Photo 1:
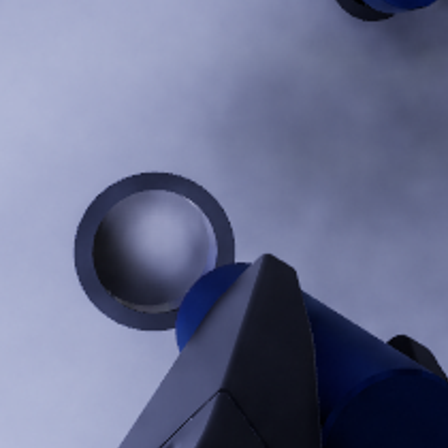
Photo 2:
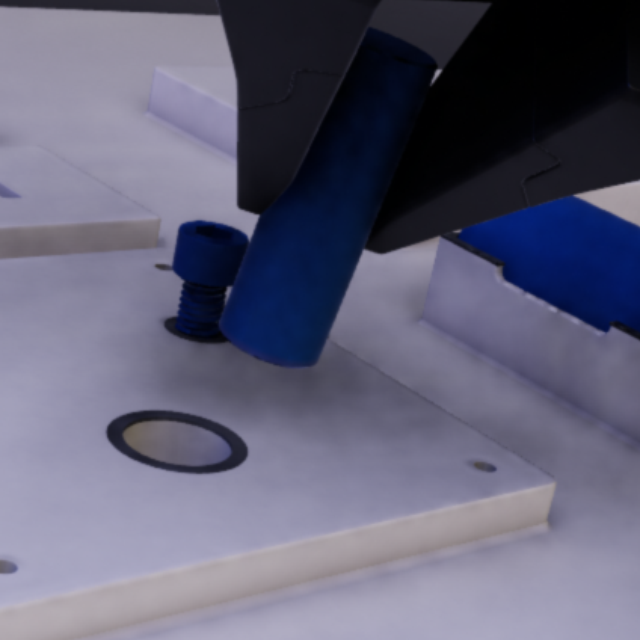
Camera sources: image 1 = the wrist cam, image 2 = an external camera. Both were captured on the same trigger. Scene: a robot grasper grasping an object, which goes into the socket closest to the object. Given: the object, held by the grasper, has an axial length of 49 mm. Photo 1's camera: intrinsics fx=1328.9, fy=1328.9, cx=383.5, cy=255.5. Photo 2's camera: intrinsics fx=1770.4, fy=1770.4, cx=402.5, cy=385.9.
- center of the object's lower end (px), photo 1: (236, 323)
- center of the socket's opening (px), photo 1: (155, 252)
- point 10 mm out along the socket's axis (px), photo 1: (164, 259)
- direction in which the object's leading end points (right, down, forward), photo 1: [-0.41, -0.20, 0.89]
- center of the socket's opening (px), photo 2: (177, 440)
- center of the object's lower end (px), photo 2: (267, 344)
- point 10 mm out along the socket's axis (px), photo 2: (188, 382)
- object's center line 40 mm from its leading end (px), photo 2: (363, 101)
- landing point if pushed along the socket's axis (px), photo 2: (246, 455)
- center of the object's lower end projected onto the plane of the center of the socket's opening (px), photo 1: (213, 303)
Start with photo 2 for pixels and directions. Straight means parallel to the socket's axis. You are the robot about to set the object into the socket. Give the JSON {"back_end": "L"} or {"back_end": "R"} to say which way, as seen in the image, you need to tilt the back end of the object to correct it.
{"back_end": "L"}
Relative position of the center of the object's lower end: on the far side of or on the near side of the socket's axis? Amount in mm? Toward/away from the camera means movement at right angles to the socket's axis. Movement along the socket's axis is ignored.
near side, 1 mm
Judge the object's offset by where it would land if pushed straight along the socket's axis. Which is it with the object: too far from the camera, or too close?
Too close to the camera, 1 mm.
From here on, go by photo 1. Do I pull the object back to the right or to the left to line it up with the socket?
left
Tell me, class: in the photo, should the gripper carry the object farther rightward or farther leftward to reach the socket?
It should carry it farther leftward.
